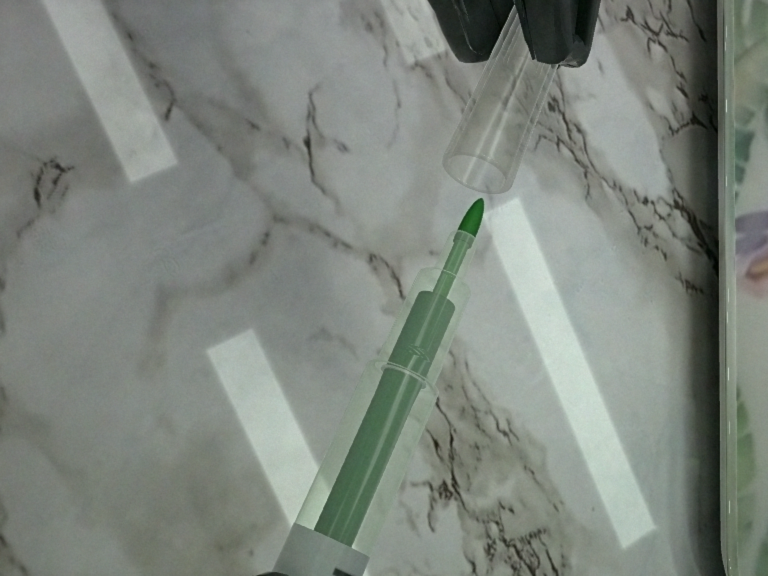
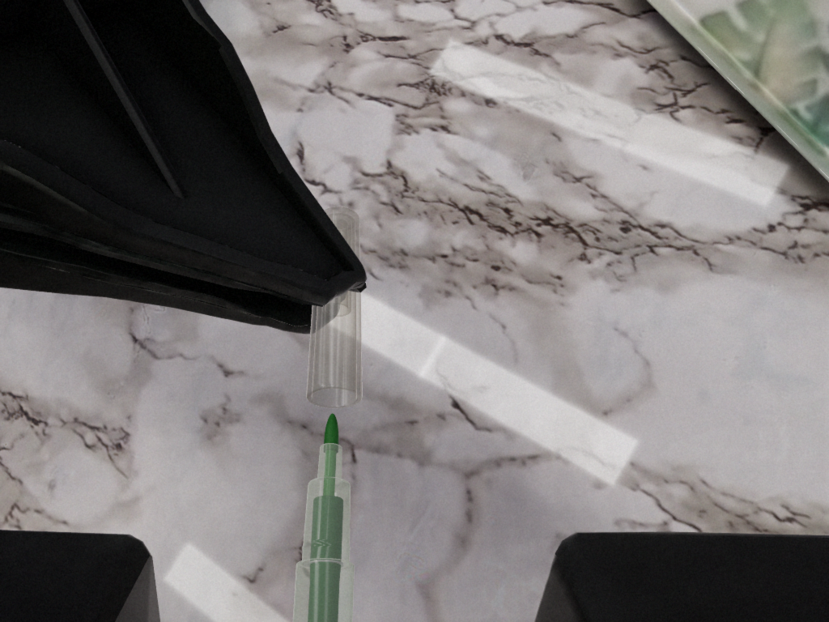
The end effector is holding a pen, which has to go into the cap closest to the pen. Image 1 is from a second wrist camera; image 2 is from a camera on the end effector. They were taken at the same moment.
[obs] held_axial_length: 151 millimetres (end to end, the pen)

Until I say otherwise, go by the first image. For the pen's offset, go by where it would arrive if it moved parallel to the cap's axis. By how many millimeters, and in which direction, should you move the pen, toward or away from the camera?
2.4 mm away from the camera
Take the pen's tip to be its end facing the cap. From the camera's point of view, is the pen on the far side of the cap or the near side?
The near side
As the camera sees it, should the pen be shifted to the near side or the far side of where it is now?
the far side
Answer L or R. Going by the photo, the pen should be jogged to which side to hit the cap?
L
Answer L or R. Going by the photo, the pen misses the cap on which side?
R
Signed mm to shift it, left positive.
2.0 mm
